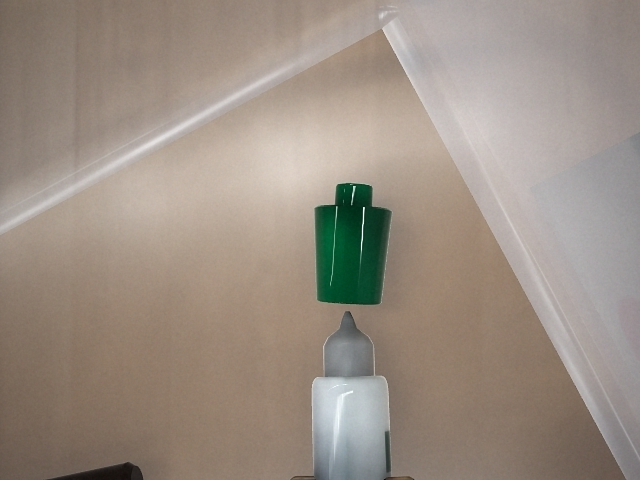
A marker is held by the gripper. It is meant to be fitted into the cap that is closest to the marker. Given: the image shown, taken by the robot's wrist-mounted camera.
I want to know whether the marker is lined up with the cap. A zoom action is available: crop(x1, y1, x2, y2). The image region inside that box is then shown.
crop(250, 220, 510, 480)
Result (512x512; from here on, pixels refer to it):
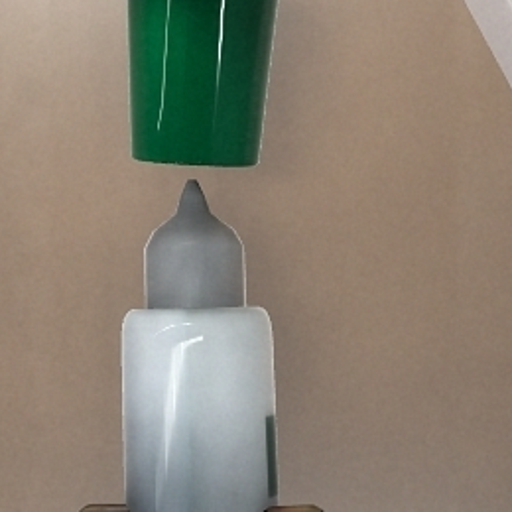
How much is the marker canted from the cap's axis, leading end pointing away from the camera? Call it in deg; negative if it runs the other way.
9
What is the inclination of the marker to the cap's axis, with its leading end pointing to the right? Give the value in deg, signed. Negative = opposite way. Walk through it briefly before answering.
Leading end at [191, 180]
30 mm back along its center line: [199, 440]
If it were straight, that would be at [179, 433]
The difference has a component of 20.3 px to the right
At about 8.56 px/mm, that's 20.3 / 8.56 = 2.4 mm
Its rear end leans asin(2.4 / 30) = 5° that way, so its leading end points to the left
Answer: -5
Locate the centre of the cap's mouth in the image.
[194, 162]
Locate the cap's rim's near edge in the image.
[194, 165]
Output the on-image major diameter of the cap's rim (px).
116 px
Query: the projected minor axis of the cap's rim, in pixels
6 px
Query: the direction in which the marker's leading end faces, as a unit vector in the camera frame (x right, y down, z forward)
[-0.02, -0.98, 0.20]
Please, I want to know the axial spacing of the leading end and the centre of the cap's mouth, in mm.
2.3 mm
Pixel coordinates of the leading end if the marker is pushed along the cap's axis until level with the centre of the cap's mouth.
[192, 160]
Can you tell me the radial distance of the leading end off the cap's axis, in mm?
2.6 mm
